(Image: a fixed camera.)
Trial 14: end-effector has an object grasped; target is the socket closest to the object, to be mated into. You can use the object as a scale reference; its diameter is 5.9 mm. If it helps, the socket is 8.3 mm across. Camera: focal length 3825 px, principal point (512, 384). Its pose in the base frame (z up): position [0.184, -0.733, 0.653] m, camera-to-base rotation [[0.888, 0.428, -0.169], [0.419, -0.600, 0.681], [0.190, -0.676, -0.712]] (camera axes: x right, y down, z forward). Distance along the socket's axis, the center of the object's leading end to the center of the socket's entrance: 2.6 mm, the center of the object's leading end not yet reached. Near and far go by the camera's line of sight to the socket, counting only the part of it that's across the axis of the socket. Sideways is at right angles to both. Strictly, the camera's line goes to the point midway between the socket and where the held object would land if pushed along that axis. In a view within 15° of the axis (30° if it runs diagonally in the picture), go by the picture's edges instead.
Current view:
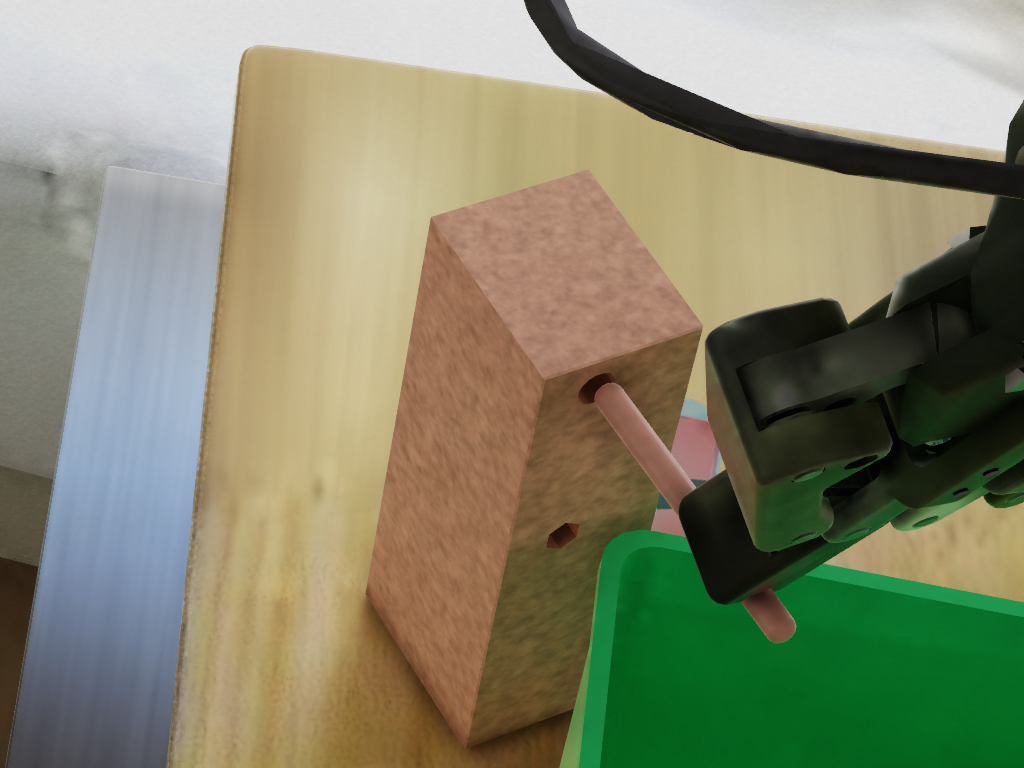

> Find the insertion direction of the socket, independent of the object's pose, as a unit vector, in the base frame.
[-0.81, 0.58, 0.00]
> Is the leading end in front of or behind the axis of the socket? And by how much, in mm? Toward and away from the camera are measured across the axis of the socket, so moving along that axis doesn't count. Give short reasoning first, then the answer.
Leading end at (603, 389), socket at (596, 388)
Gap along the axis ≈ 2.6 mm
Pushed straight in, it lands at (597, 380)
Its miss has a component of 6.4 px toward the viewer
Scale that way ≈ 2.7 px/mm
Offset = 6.4 / 2.7 = 2.4 mm
So: in front, 2.4 mm
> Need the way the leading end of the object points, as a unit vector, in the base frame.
[-0.83, 0.56, 0.00]
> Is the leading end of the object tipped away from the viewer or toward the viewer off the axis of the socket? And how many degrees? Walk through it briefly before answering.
If it were straight, the object would be seen about 59° from end-on
It's seen about 59° from end-on
Its rear end leans 59 - 59 = 0°
So: 0°
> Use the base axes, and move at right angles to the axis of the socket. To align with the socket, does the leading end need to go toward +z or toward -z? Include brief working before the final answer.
Move to the right ≈ -1.0 mm, along [0.48, 0.68, 0.56]
Move away from the viewer ≈ 2.4 mm, along [0.32, 0.45, -0.83]
z: -1.0 × 0.56 + 2.4 × -0.83 = -2.6 mm
So: -z
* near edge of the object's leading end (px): (599, 383)
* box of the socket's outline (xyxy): [578, 373, 615, 403]
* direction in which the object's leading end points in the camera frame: [-0.50, -0.69, 0.52]
